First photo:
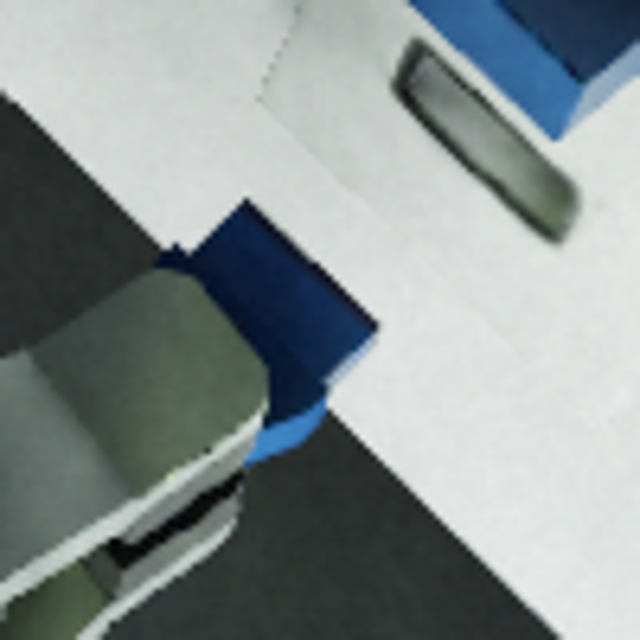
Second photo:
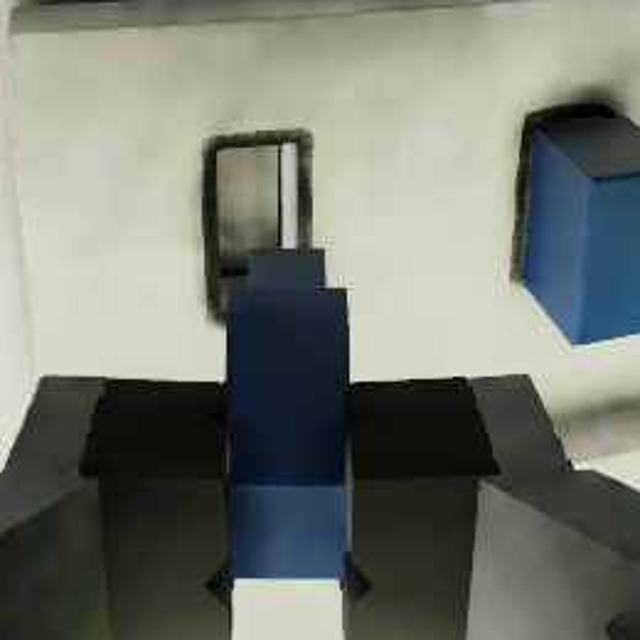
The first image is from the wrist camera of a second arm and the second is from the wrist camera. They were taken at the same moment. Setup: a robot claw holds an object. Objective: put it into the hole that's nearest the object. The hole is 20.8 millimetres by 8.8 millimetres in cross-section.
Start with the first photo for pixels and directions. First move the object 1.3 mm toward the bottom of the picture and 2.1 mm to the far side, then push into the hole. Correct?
Not yet. That move goes the wrong way. Swing the object's tail end 3.5° toward the top of the picture and 11.2° to the near side, pivoting on its leading end. Move the object 1.3 mm toward the bottom of the picture and 2.1 mm to the near side. Then push it straight in.
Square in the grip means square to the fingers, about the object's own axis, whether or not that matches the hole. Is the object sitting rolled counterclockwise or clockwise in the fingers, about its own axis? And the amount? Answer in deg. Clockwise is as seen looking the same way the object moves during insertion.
0.4° clockwise
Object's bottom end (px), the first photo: (311, 272)
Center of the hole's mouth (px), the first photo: (486, 143)
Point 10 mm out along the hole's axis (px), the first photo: (418, 200)
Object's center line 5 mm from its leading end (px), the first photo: (276, 306)
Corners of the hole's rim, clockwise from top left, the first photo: (422, 48), (573, 194), (549, 237), (400, 93)
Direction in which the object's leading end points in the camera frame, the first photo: [0.70, -0.68, 0.21]
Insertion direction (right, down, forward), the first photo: [0.69, -0.60, 0.40]
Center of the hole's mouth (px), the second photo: (258, 233)
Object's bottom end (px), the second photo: (286, 334)
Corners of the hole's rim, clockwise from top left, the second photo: (215, 149), (299, 142), (298, 309), (220, 317)
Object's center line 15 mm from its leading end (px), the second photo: (286, 437)
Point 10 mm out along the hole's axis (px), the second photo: (276, 278)
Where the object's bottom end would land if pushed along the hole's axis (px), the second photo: (242, 220)
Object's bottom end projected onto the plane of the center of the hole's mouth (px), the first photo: (469, 140)
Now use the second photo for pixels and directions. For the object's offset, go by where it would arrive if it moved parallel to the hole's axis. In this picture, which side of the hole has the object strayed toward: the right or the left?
It has strayed toward the left.
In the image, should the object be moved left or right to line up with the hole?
Right
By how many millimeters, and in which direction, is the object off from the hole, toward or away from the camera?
2.1 mm toward the camera
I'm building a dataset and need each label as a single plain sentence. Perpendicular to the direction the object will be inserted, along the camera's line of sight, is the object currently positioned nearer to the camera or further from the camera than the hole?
It is positioned nearer to the camera.
